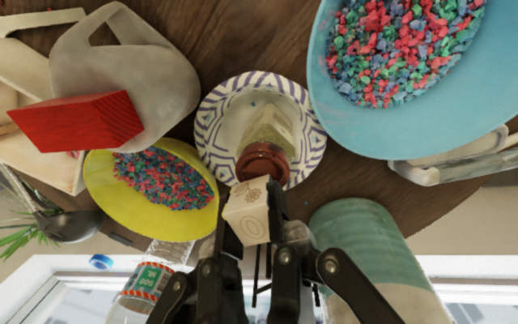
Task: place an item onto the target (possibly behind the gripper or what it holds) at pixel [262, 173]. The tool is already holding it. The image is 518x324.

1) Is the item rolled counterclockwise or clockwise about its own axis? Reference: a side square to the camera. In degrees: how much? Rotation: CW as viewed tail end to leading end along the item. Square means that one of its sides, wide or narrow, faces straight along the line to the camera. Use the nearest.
31° counterclockwise

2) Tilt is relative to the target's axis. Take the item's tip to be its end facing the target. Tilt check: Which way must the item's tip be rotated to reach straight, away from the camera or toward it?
The tip must be rotated 4° toward the camera.

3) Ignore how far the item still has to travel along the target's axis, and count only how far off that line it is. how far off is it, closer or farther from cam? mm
farther, 6.5 mm

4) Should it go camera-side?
Yes.
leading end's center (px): [258, 195]
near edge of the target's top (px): [265, 149]
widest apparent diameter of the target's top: 56 px
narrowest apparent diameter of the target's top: 44 px
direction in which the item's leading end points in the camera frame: [0.11, -0.49, 0.87]
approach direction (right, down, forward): [0.10, -0.55, 0.83]
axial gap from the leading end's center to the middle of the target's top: 17.7 mm
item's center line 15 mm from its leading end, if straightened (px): [256, 210]
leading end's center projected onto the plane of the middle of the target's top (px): [261, 180]
